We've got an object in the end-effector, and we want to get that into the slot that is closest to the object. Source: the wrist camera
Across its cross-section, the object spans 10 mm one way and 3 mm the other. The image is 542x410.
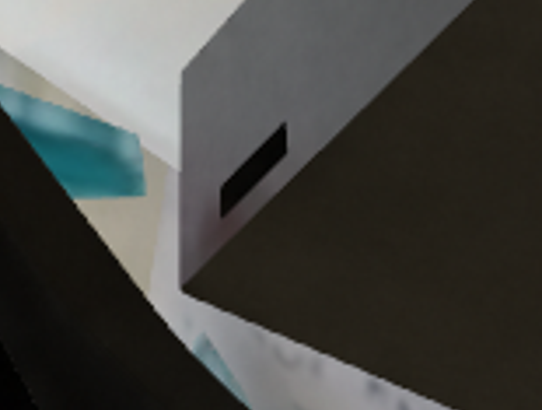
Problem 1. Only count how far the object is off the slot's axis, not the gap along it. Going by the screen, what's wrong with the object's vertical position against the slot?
It's low
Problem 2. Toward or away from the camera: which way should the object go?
Toward the camera
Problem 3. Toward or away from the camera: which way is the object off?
Away from the camera
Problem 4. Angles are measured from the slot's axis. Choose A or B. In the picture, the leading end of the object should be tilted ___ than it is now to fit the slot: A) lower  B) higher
A
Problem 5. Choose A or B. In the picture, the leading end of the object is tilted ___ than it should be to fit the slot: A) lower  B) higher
B
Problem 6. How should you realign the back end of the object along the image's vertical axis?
Tilt it up
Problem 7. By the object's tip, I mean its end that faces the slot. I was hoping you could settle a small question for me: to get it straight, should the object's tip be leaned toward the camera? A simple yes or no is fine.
Yes
